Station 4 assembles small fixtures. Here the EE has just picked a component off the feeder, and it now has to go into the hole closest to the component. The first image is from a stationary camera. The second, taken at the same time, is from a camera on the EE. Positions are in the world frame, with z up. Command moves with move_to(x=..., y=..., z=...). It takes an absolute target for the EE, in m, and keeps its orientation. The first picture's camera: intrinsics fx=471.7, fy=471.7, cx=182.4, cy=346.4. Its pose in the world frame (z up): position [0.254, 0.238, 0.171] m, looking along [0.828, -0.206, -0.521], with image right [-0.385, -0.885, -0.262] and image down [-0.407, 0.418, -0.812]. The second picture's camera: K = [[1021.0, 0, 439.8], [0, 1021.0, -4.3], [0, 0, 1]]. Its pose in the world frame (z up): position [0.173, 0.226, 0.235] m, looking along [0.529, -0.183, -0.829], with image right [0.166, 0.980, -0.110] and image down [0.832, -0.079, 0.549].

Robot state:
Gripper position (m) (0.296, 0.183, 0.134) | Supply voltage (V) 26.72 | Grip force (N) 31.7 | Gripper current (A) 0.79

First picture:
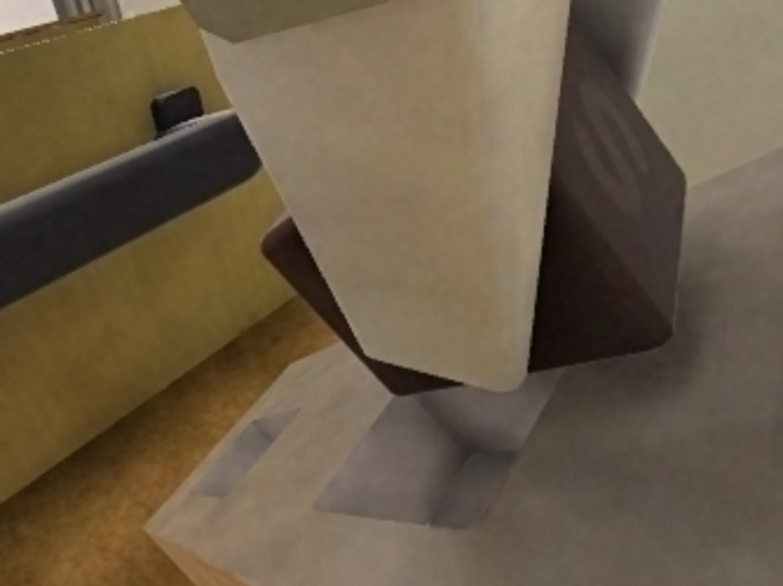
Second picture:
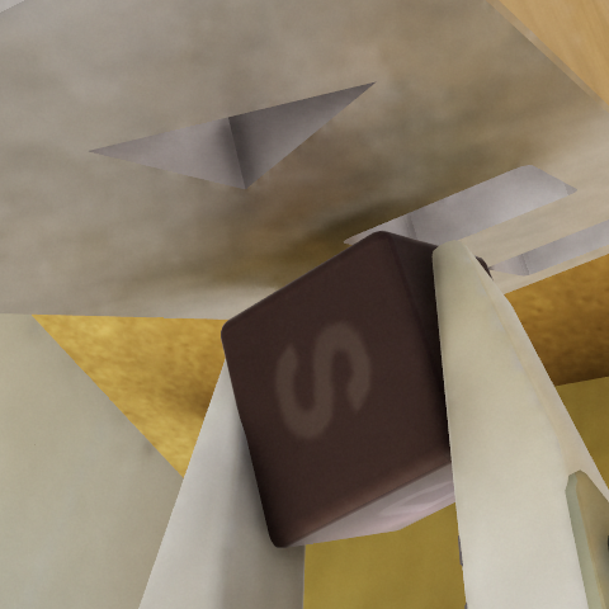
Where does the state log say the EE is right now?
(0.296, 0.183, 0.134)
